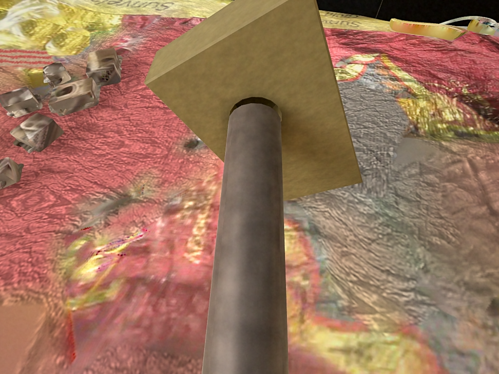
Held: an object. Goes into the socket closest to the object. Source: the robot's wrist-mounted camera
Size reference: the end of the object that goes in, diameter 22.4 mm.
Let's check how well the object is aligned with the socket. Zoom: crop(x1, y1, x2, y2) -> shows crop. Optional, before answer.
crop(120, 0, 390, 270)
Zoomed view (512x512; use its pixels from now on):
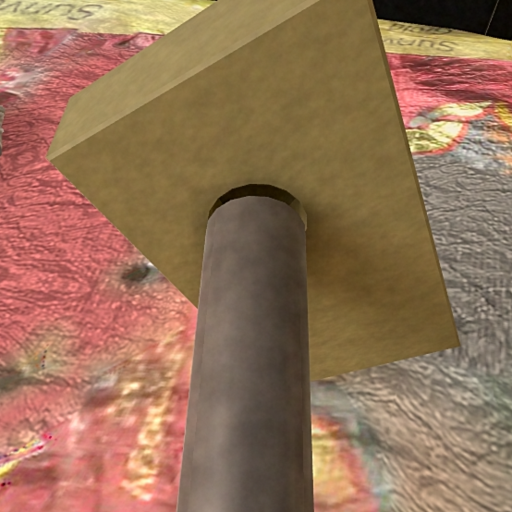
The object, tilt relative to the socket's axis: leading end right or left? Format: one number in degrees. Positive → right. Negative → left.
1
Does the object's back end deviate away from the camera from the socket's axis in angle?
yes
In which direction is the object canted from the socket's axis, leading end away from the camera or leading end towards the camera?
towards
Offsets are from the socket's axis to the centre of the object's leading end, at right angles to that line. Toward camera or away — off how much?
3 mm toward the camera.
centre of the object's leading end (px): (255, 234)
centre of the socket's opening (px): (257, 226)
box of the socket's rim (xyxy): [207, 184, 306, 261]
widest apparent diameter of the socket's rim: 100 px
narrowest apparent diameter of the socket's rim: 77 px
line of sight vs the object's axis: 47°
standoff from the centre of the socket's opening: 0.6 cm
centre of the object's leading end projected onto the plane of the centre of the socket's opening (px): (255, 216)
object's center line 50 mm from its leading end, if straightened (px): (254, 446)
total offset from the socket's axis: 0.3 cm
